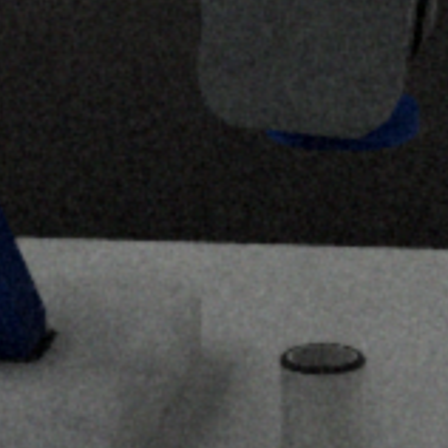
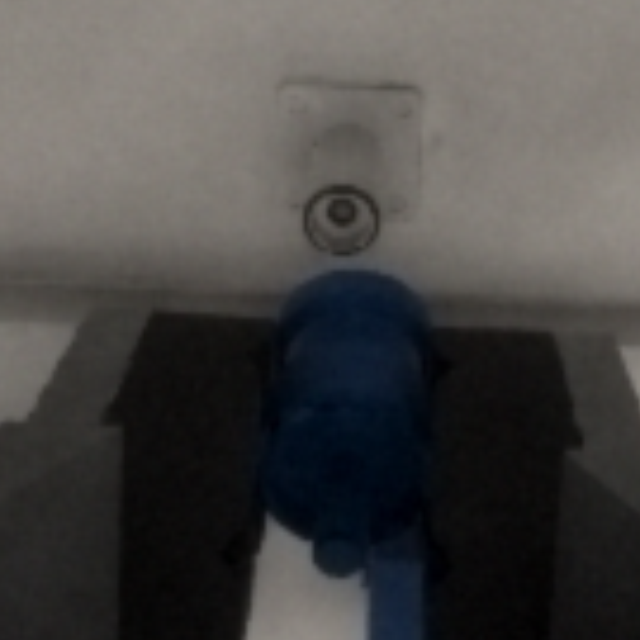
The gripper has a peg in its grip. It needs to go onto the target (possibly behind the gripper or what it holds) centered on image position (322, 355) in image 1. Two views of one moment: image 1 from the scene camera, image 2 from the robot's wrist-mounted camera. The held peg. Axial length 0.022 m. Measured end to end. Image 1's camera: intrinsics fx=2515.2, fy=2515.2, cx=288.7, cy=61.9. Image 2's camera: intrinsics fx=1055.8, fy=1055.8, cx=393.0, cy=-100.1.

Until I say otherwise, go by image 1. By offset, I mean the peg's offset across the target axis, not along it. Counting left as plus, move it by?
1.9 mm
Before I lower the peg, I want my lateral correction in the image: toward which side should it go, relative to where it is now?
The left.
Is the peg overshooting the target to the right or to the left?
right
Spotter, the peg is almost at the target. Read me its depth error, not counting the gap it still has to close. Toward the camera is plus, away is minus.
+2.4 mm
